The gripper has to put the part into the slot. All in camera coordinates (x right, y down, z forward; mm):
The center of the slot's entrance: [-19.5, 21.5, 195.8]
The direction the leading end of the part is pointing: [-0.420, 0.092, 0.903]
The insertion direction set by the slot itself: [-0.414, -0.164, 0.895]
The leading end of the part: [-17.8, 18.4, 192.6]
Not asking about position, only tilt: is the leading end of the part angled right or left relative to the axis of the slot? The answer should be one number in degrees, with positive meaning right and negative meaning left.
-1
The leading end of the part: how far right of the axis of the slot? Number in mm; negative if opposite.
+0.5
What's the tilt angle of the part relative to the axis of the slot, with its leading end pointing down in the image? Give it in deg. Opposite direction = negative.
+15
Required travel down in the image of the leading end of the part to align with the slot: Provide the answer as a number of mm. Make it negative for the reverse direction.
+3.7
